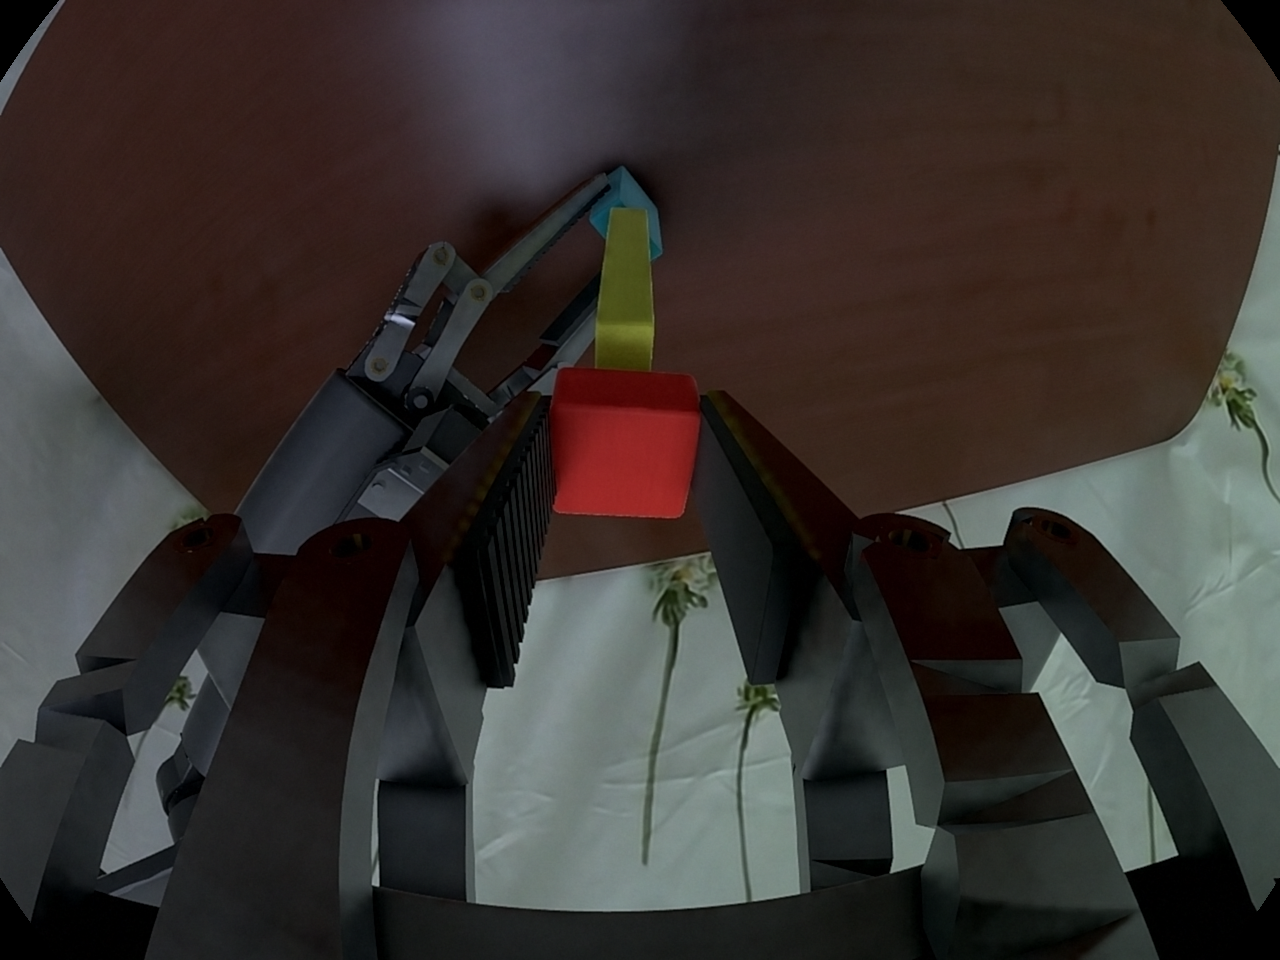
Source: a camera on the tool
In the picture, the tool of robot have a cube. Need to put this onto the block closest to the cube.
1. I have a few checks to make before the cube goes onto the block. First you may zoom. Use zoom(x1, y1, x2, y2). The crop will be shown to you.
zoom(480, 300, 700, 520)
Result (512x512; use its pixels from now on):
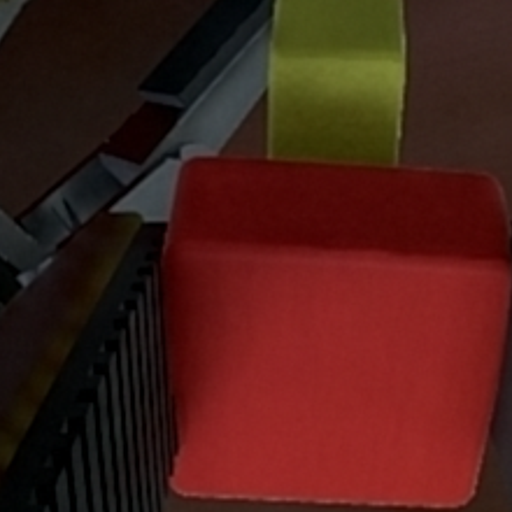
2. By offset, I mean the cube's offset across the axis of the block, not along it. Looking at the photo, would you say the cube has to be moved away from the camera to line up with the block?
No
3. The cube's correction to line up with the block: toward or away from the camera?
Toward
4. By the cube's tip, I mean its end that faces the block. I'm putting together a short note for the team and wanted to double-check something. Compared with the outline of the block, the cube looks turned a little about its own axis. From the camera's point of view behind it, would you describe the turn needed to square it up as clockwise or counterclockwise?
Counterclockwise
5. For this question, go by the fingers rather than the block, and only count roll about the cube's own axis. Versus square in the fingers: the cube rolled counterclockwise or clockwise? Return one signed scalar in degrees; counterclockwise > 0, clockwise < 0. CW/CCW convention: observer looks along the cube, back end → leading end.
-4
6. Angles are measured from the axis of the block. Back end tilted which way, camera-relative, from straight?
Toward the camera.
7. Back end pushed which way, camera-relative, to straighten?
Away from the camera.
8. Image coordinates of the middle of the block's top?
(332, 176)
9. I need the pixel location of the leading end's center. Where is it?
(330, 288)
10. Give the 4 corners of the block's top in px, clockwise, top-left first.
(267, 56), (408, 61), (388, 281), (266, 277)
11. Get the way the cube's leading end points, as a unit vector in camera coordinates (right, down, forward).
[-0.03, -0.69, 0.73]
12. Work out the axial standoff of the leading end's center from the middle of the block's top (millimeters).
12.6 mm
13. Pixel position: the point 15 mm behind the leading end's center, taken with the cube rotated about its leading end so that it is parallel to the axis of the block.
(329, 399)
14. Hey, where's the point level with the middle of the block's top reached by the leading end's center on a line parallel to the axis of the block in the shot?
(331, 209)
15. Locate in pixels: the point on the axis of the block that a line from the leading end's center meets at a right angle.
(331, 253)
